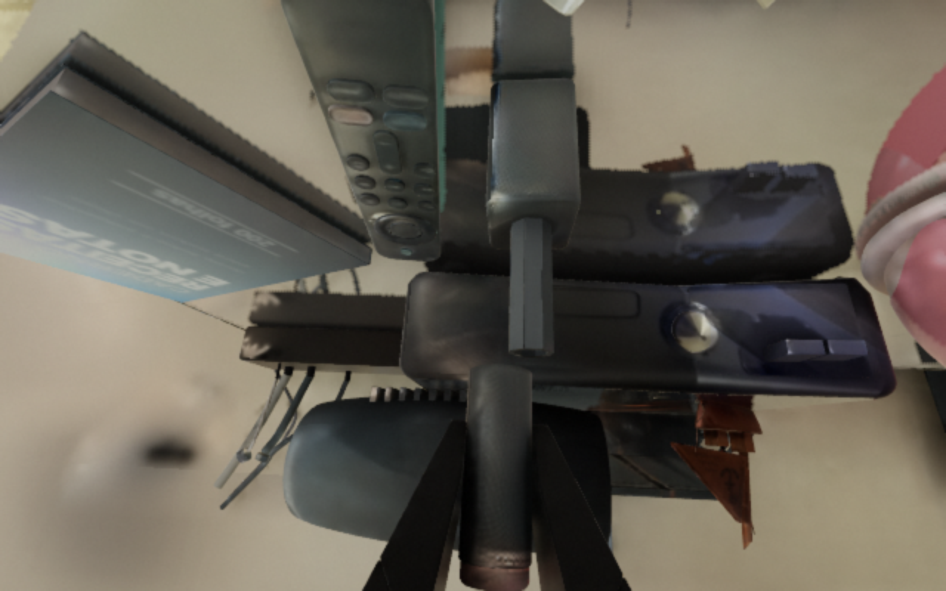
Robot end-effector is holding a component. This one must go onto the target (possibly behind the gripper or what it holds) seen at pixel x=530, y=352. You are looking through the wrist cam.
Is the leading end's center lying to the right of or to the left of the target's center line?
Left

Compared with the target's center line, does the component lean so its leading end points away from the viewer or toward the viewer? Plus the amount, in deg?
Away, 8.6°

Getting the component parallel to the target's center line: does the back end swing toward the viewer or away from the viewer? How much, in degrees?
Away, 8.6°

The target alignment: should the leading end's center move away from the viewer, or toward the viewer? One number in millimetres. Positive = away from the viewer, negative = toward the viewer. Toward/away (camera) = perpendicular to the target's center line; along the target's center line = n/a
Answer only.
2
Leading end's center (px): (500, 373)
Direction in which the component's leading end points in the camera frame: [0.06, -0.88, 0.47]
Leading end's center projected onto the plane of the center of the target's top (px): (500, 350)
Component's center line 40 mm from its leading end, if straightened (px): (495, 542)
